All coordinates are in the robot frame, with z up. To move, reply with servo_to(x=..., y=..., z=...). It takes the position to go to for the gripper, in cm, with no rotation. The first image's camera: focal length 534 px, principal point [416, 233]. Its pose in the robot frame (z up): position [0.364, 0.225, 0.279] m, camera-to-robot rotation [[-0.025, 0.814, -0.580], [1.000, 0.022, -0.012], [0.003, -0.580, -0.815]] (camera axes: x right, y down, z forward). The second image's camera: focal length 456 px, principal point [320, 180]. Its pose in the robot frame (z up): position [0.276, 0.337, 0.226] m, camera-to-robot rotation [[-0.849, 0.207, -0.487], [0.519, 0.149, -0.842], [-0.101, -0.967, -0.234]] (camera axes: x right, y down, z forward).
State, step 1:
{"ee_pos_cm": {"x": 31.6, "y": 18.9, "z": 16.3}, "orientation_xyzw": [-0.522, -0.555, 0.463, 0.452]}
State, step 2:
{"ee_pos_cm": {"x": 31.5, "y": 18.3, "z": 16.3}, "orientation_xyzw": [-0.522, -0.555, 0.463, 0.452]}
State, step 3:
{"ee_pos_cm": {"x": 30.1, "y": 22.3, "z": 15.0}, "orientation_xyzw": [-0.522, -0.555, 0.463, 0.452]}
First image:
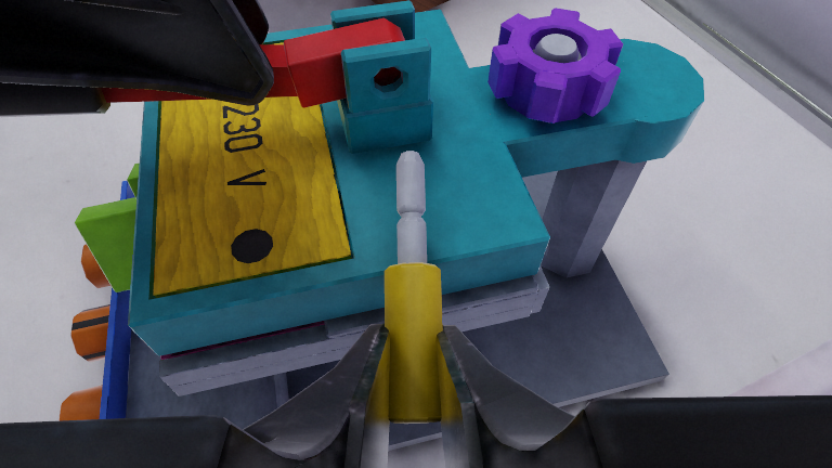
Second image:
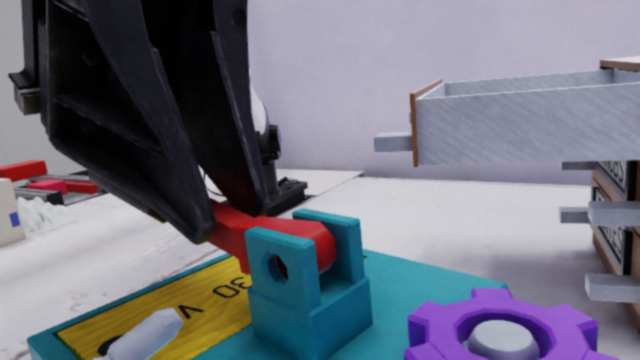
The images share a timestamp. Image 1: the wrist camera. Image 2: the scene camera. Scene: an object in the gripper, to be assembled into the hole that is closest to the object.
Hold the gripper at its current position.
servo_to(x=30.1, y=22.3, z=15.0)
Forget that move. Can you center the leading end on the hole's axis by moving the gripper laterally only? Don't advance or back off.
servo_to(x=30.1, y=22.4, z=14.9)
